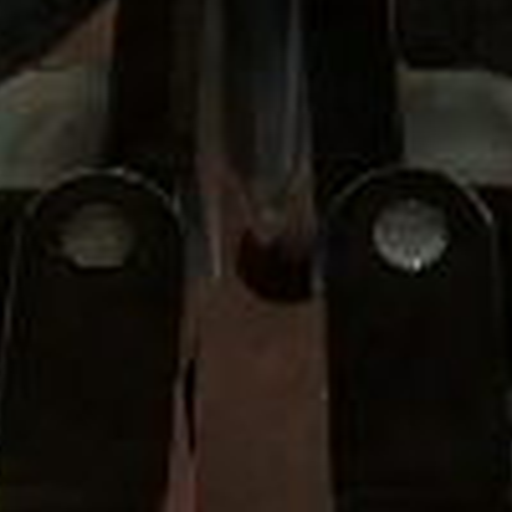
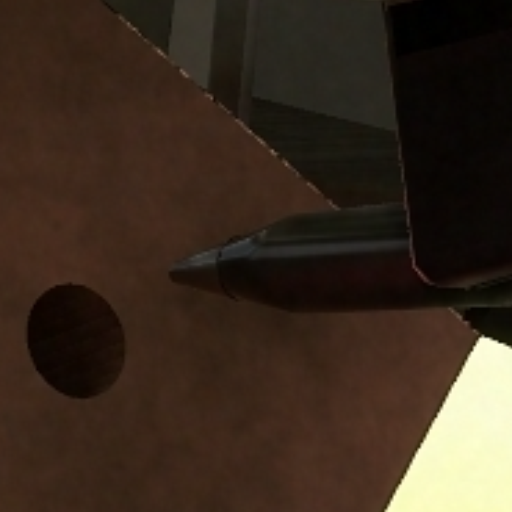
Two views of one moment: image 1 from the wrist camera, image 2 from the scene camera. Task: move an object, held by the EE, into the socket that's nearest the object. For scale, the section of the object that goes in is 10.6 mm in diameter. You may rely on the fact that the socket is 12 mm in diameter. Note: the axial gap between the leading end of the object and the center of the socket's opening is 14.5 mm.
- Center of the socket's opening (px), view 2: x=76, y=341

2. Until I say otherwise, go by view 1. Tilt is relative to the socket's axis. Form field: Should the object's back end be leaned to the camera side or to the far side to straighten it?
The back end should be leaned 8.5° to the camera side.

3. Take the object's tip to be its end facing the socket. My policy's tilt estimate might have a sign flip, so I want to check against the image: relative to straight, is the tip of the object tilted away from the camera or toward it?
The tip is tilted toward the camera.
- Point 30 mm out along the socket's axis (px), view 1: x=313, y=147
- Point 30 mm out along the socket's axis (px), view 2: x=240, y=277
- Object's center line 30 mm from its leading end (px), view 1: x=264, y=69
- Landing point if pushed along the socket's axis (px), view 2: x=99, y=304

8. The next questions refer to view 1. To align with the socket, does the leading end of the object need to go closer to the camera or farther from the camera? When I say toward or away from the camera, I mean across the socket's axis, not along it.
Farther
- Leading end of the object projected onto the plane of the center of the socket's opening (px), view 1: x=256, y=286
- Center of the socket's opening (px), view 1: x=285, y=258
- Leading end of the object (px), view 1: x=267, y=237
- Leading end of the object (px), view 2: x=176, y=273

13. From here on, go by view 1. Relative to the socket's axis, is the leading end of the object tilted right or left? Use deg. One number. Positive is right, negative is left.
7.6

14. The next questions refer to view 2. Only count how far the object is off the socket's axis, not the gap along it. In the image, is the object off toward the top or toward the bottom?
Top

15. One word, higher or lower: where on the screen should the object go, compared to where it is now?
lower

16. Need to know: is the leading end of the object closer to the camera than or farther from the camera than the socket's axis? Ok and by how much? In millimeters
Farther, 4.3 mm

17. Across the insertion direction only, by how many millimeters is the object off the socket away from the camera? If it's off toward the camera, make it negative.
+4.3 mm
